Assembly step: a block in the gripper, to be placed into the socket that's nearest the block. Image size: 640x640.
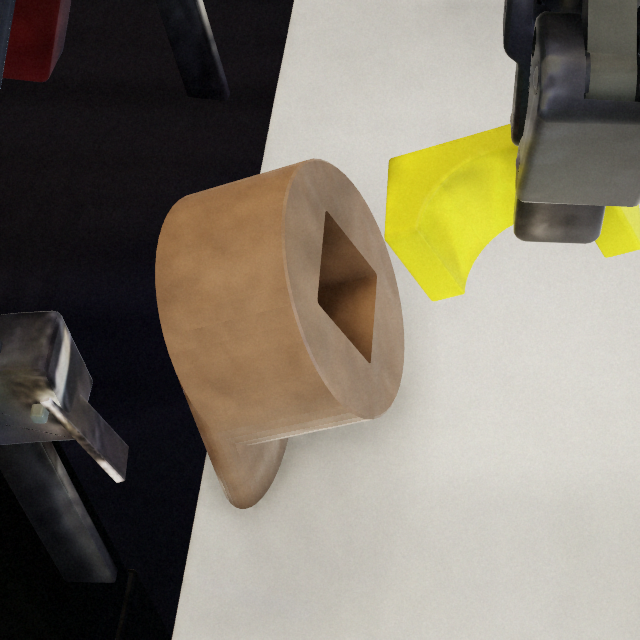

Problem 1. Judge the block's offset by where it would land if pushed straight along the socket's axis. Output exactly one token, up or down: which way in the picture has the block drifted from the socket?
up

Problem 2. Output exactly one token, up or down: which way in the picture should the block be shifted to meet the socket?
down

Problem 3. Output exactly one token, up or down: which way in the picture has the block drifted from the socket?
up

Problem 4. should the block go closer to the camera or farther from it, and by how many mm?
farther from the camera, 3.8 mm

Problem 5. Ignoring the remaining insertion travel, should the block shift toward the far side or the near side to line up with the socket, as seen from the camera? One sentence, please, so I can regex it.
It should shift toward the far side.

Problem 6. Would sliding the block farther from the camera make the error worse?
No
